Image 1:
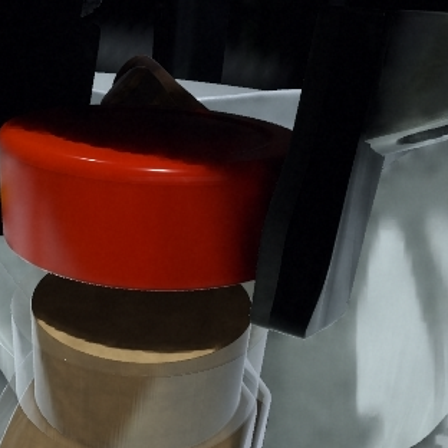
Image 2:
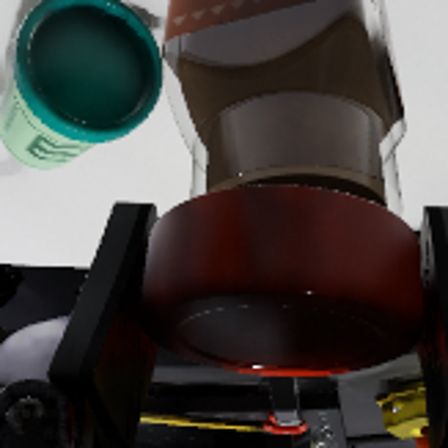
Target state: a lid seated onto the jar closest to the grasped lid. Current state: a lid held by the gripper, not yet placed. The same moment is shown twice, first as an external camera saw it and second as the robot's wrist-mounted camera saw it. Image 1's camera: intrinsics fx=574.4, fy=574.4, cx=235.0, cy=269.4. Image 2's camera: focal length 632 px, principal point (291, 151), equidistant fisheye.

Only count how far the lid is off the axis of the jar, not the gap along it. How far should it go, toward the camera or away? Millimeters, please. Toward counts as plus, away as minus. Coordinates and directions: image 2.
-5.6 mm
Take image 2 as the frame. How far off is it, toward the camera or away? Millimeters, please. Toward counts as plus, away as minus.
+5.6 mm
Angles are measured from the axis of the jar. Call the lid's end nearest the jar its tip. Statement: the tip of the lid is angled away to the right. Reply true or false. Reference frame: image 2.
true
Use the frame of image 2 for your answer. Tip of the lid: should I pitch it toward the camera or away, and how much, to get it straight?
Toward, 2.0°
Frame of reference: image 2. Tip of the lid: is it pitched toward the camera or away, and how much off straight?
Away, 2.0°
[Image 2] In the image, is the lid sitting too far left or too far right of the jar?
Left
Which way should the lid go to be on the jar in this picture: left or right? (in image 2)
right
